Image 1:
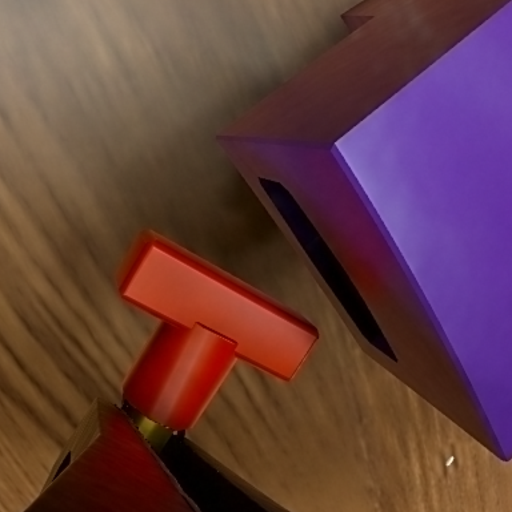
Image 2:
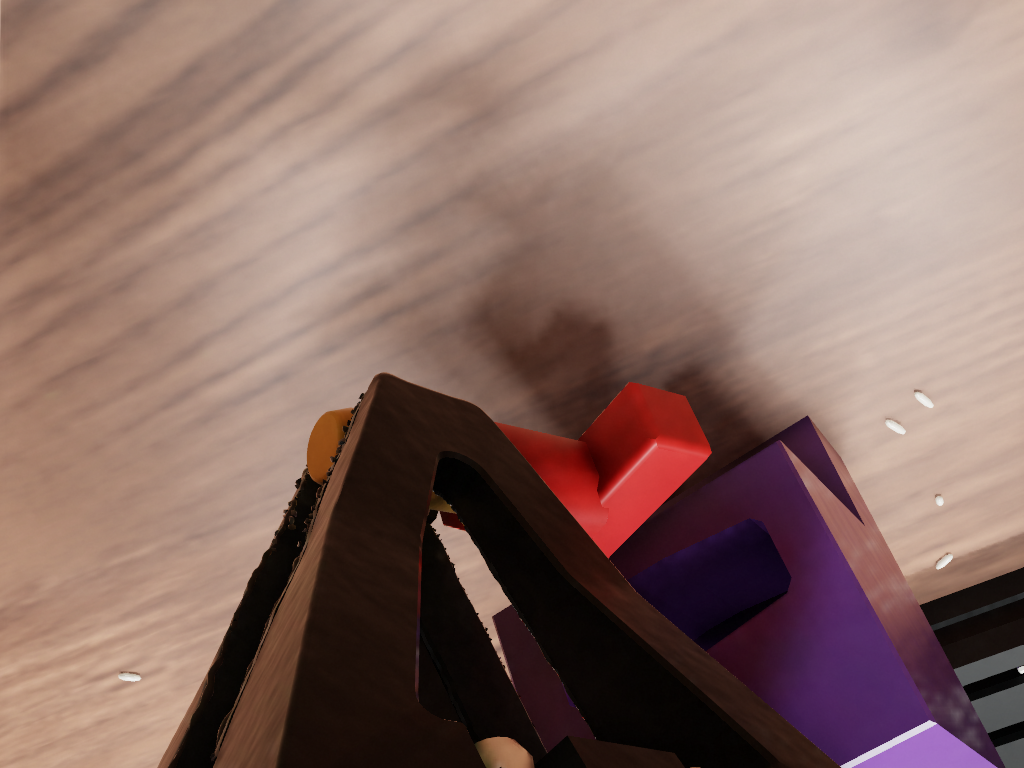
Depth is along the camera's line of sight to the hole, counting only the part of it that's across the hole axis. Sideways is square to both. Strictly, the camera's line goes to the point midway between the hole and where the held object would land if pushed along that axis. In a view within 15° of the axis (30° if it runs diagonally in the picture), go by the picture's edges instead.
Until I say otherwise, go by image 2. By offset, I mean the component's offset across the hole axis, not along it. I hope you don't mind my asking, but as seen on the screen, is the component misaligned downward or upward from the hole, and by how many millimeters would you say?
Upward, 10.6 mm
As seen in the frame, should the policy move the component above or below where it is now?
Below
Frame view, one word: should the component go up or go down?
down
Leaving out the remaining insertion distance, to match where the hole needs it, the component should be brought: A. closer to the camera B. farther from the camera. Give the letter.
A
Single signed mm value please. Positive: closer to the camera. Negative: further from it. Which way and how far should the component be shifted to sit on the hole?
8.1
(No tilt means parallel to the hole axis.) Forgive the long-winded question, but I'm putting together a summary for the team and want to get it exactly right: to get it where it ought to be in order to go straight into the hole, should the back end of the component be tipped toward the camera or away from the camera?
Toward
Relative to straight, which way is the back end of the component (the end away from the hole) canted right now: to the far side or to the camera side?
Far side
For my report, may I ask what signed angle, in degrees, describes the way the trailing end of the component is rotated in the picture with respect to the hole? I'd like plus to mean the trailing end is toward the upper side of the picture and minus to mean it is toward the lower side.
-18°
